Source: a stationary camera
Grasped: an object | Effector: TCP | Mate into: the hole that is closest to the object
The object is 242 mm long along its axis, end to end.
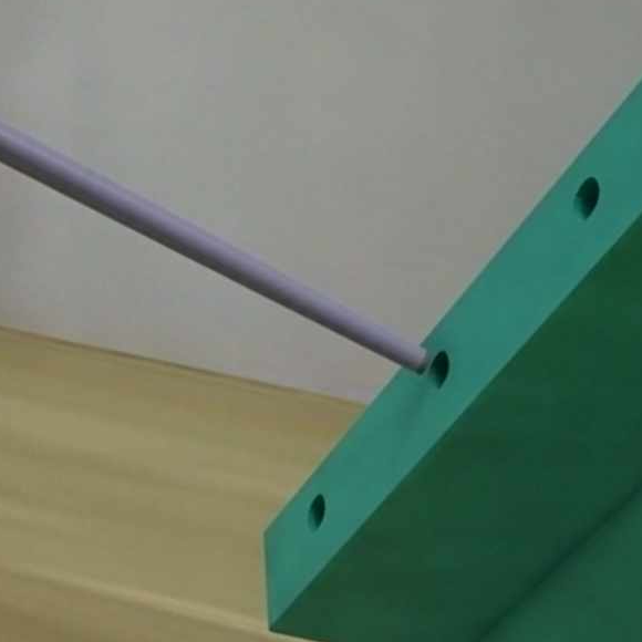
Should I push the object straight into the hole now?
Not yet. Tilt the object's back end 12° down in the image and 19° towards the camera, pivoting on its leading end. Then guide it straight in.

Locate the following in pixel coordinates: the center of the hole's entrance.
(438, 371)

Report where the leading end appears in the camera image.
(426, 364)

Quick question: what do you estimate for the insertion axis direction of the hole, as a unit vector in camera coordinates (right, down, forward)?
[0.90, 0.24, 0.35]

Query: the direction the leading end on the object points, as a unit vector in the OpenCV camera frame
[0.89, 0.46, 0.04]

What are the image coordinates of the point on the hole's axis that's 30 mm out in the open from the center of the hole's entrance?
(266, 323)

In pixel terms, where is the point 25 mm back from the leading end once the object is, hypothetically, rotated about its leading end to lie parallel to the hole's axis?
(283, 325)

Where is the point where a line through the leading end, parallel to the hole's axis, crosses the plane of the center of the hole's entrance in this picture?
(438, 368)
